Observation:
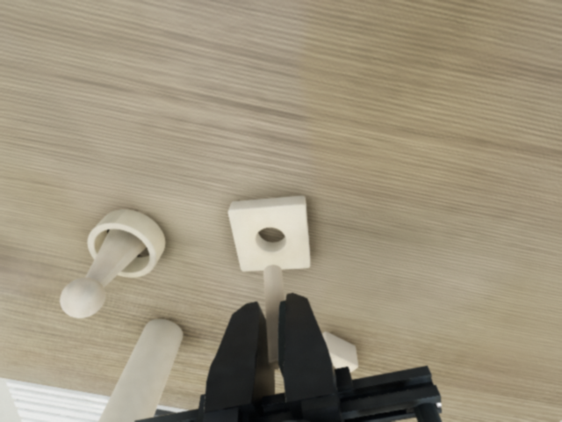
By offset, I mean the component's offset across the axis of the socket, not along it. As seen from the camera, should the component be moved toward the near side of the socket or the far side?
far

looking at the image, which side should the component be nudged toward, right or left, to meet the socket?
left

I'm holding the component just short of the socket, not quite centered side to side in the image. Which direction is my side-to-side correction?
Leftward.

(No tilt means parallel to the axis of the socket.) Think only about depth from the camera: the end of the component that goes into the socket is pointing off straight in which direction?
Toward the camera

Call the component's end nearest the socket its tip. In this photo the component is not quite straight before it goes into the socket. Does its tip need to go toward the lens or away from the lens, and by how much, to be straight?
Away from the lens, 9°

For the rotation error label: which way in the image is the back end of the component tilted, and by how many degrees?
Right, 9°

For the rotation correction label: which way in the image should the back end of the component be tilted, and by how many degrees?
Left, 9°

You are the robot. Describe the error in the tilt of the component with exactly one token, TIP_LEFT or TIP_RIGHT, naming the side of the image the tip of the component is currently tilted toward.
TIP_LEFT
